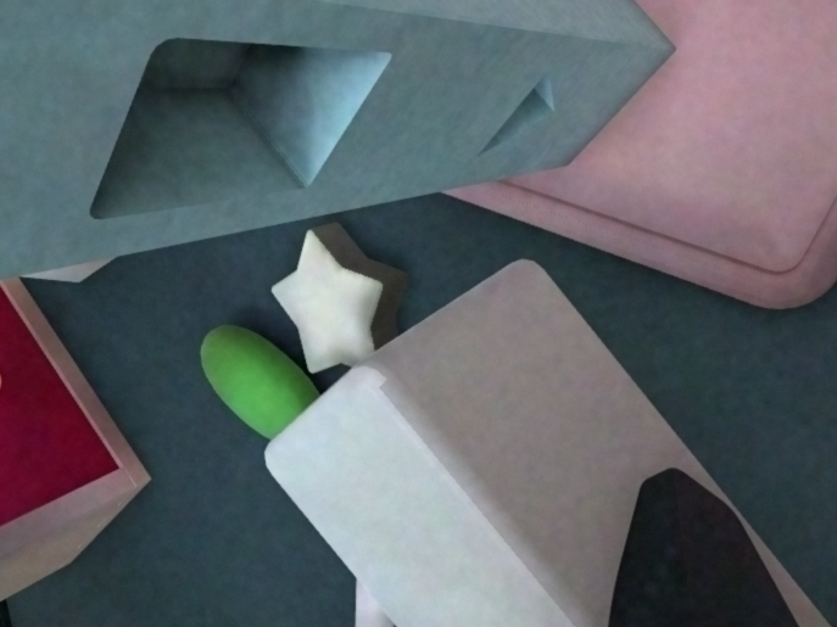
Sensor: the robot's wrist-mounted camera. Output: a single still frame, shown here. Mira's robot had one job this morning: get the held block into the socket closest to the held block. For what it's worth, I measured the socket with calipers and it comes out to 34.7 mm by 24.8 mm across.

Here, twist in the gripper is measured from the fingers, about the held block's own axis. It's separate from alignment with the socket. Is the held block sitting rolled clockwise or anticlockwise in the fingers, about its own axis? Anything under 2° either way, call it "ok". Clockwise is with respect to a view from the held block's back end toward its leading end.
ok
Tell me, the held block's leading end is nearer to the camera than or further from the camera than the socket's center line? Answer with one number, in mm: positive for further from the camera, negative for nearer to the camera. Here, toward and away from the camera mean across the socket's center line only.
0.7
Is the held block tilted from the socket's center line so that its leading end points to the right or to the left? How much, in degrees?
1° left
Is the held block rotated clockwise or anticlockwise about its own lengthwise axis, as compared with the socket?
anticlockwise
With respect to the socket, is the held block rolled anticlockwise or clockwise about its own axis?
anticlockwise
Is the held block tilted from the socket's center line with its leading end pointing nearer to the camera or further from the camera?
nearer
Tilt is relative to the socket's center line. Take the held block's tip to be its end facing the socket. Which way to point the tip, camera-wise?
Away from the camera.
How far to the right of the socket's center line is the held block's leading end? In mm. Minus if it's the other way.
-2.0
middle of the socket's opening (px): (251, 130)
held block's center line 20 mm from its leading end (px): (507, 481)
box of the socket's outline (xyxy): [79, 36, 398, 222]
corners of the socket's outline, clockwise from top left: (159, 36), (398, 52), (307, 187), (79, 222)
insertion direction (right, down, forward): [-0.62, -0.78, 0.11]
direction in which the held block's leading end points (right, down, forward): [-0.62, -0.78, -0.02]
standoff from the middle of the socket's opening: 30.3 mm
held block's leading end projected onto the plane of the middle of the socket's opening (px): (240, 143)
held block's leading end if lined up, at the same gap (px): (410, 331)
